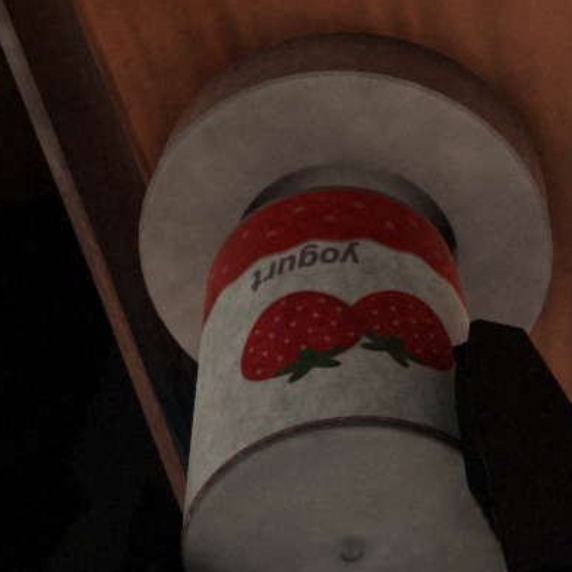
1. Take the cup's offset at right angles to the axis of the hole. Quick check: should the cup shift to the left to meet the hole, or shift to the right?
It should shift to the right.

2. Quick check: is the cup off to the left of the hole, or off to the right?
It's off to the left.

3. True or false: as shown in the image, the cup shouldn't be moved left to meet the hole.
True

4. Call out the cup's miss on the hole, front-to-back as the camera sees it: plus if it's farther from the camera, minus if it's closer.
-12.3 mm

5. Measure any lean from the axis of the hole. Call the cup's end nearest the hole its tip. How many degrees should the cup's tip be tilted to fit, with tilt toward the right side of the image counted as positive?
7°

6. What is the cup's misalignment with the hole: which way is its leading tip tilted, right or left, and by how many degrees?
Left, 7 degrees

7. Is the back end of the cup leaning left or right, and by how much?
Right, 7°
